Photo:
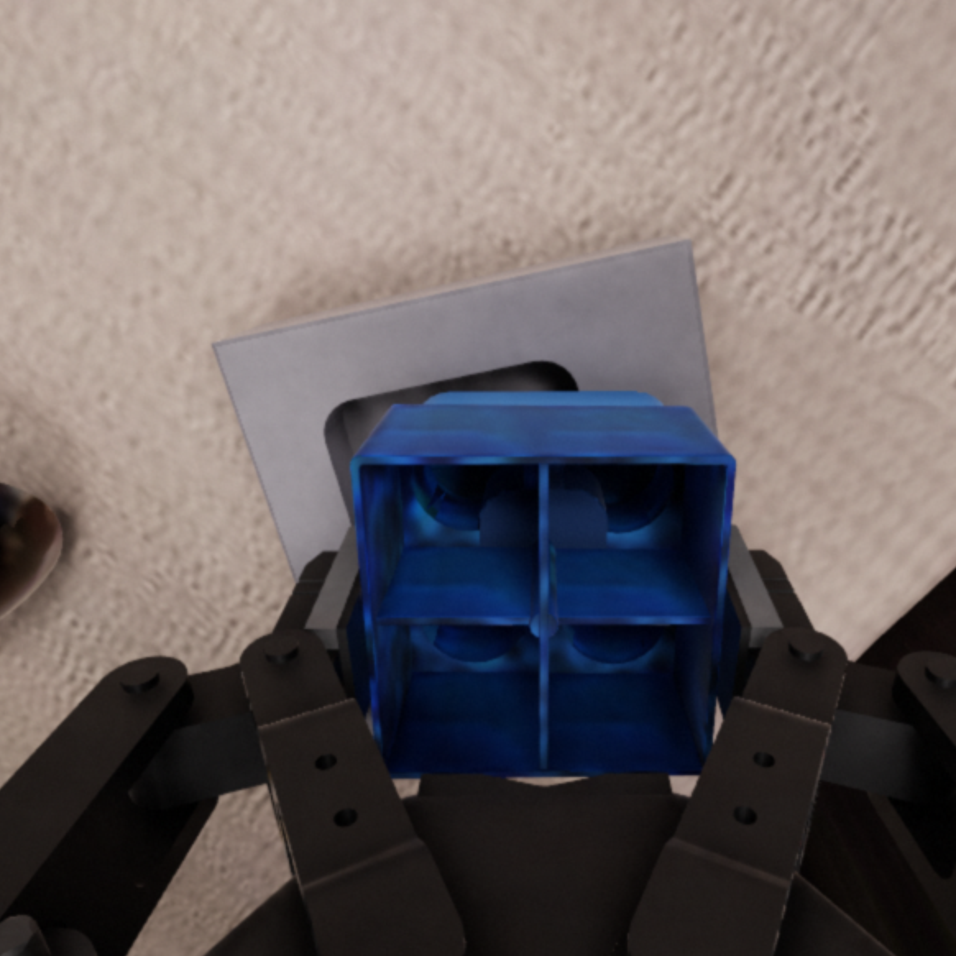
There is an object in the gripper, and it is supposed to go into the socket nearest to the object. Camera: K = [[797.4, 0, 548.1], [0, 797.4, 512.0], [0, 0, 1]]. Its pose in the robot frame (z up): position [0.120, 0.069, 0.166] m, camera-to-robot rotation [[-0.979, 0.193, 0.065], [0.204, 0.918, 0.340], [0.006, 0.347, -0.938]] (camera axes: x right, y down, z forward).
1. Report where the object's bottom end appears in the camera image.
(543, 516)
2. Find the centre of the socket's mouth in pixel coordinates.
(473, 505)
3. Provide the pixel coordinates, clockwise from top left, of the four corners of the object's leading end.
(412, 391), (672, 391), (660, 628), (426, 629)
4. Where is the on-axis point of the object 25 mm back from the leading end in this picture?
(543, 556)
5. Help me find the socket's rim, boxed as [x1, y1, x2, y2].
[314, 353, 619, 639]
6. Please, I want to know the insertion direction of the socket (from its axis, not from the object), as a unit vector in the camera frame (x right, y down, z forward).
[-0.01, -0.35, 0.94]
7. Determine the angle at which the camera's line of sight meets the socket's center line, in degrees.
20°
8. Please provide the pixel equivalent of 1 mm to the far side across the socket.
3.9
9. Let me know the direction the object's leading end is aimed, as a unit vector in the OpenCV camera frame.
[-0.01, -0.34, 0.94]
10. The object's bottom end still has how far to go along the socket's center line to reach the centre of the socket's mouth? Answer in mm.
0.9 mm
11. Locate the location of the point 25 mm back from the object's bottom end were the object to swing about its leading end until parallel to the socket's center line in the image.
(543, 557)
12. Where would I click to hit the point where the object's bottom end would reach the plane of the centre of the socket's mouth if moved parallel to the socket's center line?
(543, 515)
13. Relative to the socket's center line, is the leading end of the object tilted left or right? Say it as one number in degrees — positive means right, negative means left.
0
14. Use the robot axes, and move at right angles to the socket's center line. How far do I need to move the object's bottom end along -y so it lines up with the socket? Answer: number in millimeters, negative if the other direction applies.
5.8
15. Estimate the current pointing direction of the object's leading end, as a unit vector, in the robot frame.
[0.00, 0.01, -1.00]
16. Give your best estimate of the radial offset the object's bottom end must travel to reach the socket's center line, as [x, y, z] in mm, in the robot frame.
[15.9, -5.8, 0.0]
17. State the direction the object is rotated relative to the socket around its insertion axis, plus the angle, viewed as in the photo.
clockwise, 12°
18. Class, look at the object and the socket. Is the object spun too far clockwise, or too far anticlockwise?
clockwise
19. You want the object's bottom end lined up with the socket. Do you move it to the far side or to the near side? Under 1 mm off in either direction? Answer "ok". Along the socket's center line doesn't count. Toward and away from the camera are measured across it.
ok
